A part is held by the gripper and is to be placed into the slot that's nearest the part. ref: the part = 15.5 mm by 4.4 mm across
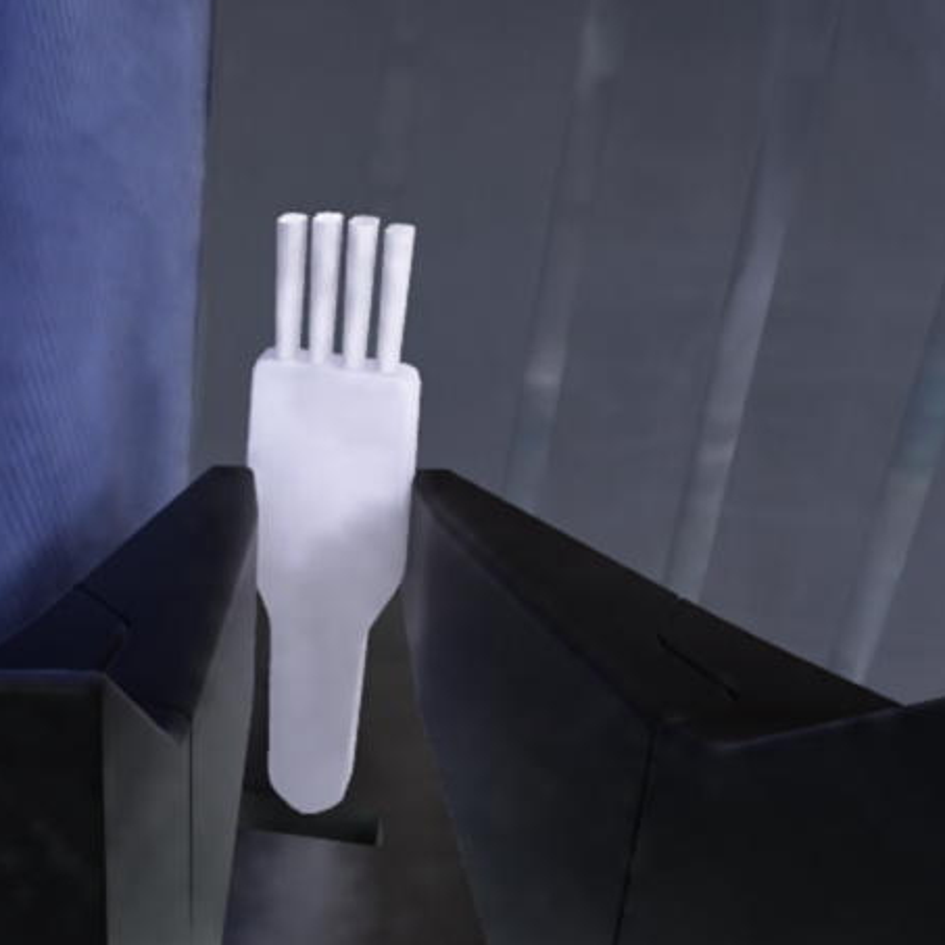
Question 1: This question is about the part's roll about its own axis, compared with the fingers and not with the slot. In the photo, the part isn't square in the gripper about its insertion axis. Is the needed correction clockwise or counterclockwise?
Counterclockwise
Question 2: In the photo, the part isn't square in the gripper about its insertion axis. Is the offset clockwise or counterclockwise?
Clockwise
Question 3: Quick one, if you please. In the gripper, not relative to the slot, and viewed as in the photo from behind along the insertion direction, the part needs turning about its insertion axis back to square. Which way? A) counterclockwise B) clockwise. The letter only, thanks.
A
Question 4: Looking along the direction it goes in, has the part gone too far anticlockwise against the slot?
No
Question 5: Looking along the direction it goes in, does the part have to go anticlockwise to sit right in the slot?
Yes
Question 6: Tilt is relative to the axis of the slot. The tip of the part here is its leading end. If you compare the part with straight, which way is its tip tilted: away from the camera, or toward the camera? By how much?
Away from the camera, 2 degrees
